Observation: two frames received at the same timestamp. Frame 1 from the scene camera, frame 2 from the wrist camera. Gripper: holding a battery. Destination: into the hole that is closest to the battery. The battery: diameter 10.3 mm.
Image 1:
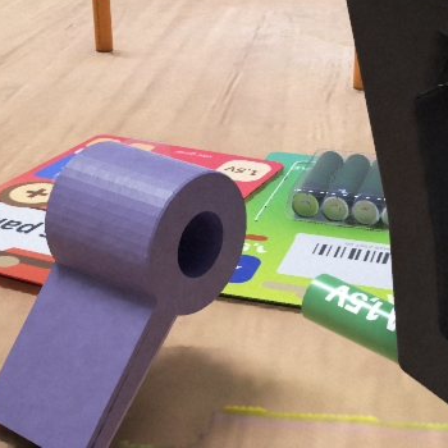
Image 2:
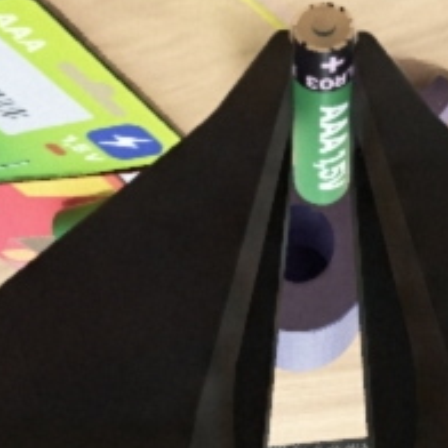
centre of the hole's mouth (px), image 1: (201, 244)
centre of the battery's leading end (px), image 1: (314, 295)
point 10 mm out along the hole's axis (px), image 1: (235, 256)
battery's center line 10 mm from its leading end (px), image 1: (355, 314)
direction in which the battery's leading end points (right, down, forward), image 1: [-0.81, -0.35, 0.47]
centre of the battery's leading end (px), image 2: (321, 178)
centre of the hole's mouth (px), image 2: (298, 241)
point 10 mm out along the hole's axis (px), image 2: (298, 225)
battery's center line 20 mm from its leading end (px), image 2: (322, 116)
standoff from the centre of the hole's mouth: 34.6 mm
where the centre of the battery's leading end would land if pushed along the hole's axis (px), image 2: (319, 244)
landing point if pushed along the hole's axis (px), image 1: (187, 250)
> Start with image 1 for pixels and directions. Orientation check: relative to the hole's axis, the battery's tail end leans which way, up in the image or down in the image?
down
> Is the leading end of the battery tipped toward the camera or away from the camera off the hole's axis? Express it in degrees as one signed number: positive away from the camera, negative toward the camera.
-4
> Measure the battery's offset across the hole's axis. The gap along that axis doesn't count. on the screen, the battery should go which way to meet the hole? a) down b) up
b
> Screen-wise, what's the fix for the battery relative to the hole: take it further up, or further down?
Take it further up on the screen.
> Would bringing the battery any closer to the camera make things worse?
Yes
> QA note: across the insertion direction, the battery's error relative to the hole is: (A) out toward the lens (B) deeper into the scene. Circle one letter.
A
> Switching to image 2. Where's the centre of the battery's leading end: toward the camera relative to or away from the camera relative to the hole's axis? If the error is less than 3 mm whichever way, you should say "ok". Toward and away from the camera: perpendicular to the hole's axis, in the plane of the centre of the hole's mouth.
ok
